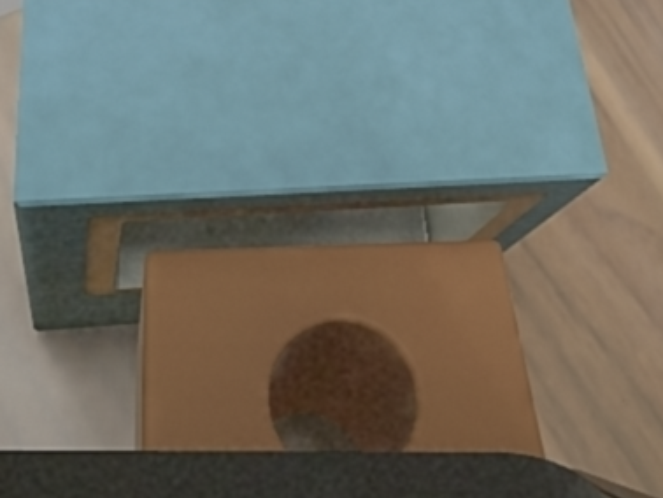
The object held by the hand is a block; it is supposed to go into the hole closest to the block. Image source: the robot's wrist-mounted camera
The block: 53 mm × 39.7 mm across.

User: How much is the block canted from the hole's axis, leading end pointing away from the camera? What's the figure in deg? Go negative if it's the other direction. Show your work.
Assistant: If it were straight, the block would be seen about 80° from end-on
It's seen about 68° from end-on
Its tail end leans 80 - 68 = 12° towards the camera, so its leading end points away from the camera
Answer: 12
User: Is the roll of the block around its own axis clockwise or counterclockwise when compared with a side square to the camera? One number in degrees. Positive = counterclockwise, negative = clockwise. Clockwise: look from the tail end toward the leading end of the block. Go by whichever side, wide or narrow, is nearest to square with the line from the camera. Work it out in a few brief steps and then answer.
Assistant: Across its leading end, its midline runs from (140, 305) to (469, 291)
Square to the camera, that would run from (141, 317) to (474, 279)
So it's rolled about 10° clockwise
Answer: -10
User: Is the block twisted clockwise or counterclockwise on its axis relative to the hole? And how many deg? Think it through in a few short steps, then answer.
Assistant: Across its leading end, its midline runs from (140, 305) to (469, 291)
Matched to the hole, that would run from (140, 304) to (468, 292)
So it's rolled about 1° counterclockwise
Answer: counterclockwise, 1°
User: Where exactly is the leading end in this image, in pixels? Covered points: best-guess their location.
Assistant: (309, 298)
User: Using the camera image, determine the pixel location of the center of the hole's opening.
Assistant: (299, 248)
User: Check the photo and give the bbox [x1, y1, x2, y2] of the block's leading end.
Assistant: [136, 237, 501, 353]
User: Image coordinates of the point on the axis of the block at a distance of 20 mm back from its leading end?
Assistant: (321, 433)
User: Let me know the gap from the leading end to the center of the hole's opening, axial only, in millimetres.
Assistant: 7.7 mm
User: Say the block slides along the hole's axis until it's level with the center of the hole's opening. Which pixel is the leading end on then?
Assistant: (305, 248)
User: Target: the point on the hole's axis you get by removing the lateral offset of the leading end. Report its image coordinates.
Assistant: (303, 298)
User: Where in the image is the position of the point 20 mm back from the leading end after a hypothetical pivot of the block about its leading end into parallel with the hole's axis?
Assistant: (321, 438)
